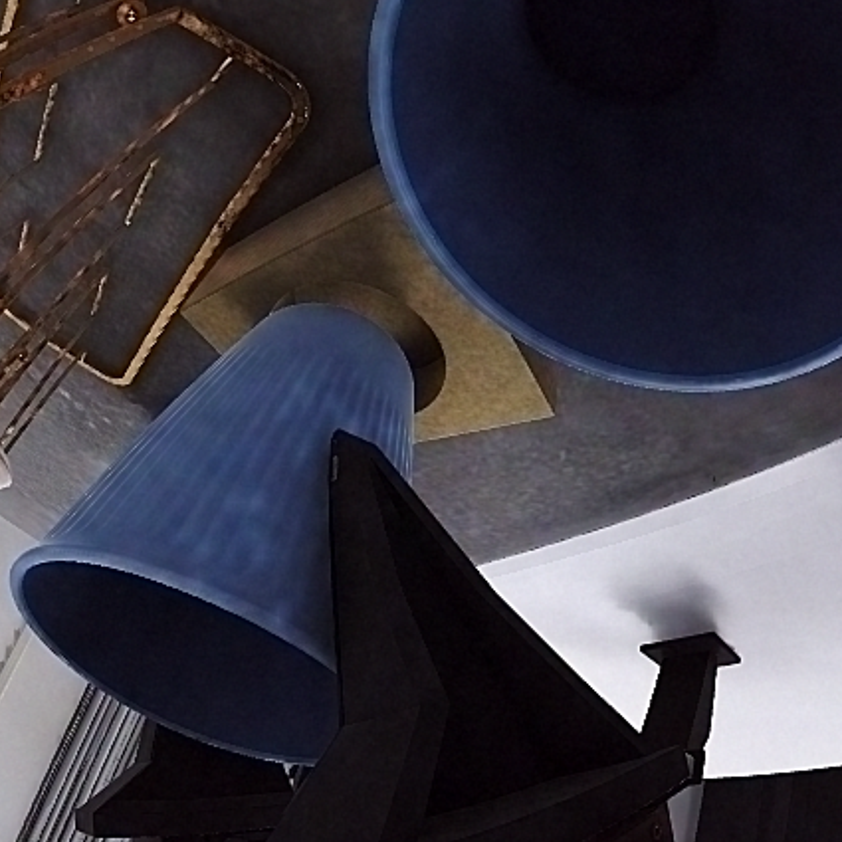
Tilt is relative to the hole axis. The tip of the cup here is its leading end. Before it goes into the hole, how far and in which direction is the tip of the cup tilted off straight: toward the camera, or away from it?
12° away from the camera
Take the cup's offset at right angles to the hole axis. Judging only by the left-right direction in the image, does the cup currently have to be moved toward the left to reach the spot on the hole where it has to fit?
No
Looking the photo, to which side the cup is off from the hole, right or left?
Left
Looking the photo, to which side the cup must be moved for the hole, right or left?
Right
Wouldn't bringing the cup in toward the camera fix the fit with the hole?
No
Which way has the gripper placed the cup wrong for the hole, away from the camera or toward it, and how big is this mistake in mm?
Toward the camera, 4.3 mm.
